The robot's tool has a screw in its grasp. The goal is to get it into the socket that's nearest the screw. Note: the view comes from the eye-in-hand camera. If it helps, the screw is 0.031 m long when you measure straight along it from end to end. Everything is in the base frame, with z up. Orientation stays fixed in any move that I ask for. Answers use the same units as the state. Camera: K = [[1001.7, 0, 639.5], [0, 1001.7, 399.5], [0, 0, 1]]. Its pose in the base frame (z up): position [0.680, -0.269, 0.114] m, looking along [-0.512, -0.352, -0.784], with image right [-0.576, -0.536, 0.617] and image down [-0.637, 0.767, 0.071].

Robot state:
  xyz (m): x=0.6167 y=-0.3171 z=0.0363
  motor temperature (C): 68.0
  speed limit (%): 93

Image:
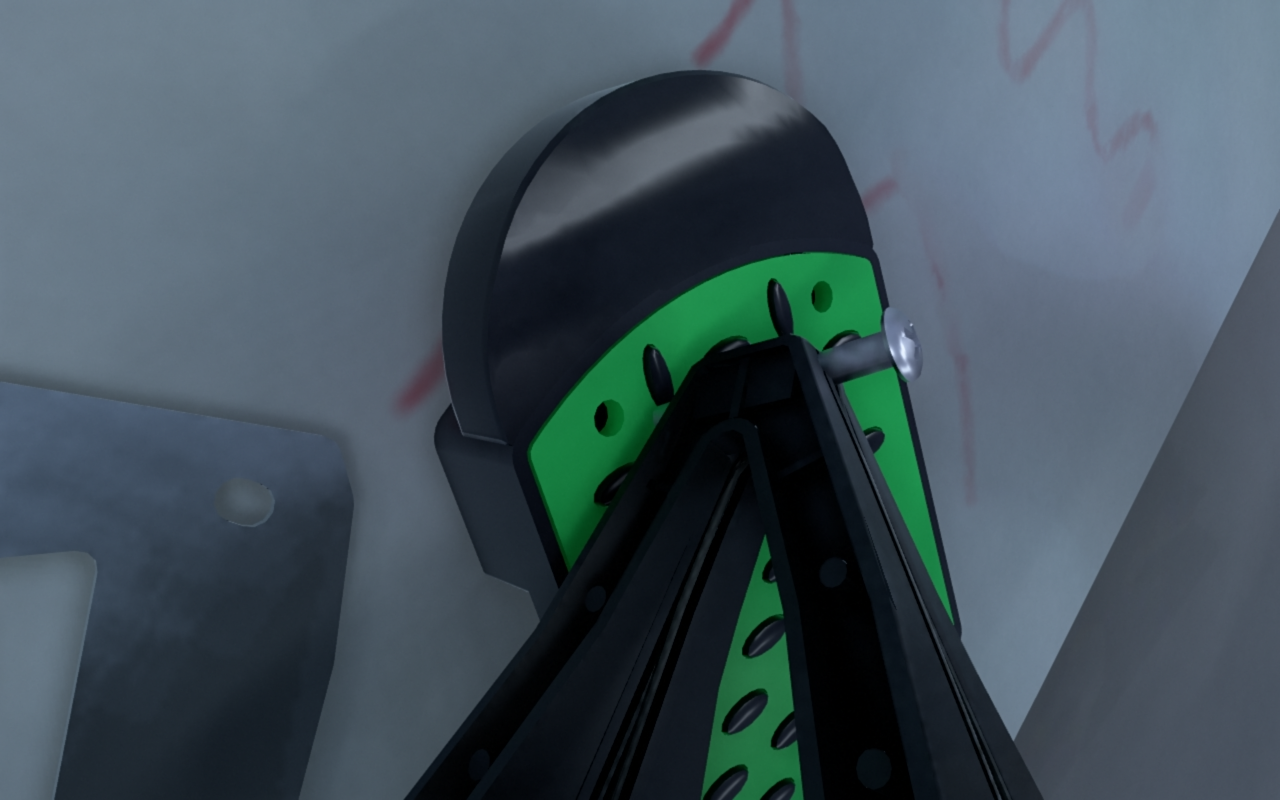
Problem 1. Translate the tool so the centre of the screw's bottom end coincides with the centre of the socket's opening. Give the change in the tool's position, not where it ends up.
x=0.0046 y=0.0034 z=-0.0026
